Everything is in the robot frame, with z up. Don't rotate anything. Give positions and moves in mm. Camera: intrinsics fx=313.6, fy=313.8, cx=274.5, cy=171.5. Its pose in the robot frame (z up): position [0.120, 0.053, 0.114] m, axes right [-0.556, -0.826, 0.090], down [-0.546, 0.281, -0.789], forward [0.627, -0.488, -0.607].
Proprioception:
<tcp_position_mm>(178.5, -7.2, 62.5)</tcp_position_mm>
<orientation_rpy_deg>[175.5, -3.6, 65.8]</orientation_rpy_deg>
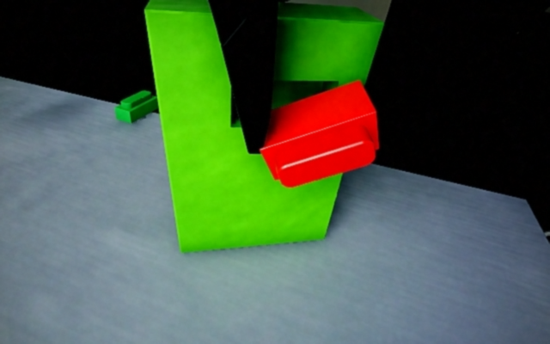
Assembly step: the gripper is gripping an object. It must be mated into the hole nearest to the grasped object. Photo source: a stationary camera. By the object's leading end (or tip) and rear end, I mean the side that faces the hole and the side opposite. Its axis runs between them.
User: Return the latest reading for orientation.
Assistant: [175.5, -3.6, 65.8]

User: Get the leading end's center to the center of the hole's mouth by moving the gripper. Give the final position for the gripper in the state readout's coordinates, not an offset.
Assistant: (187.0, -2.6, 63.4)
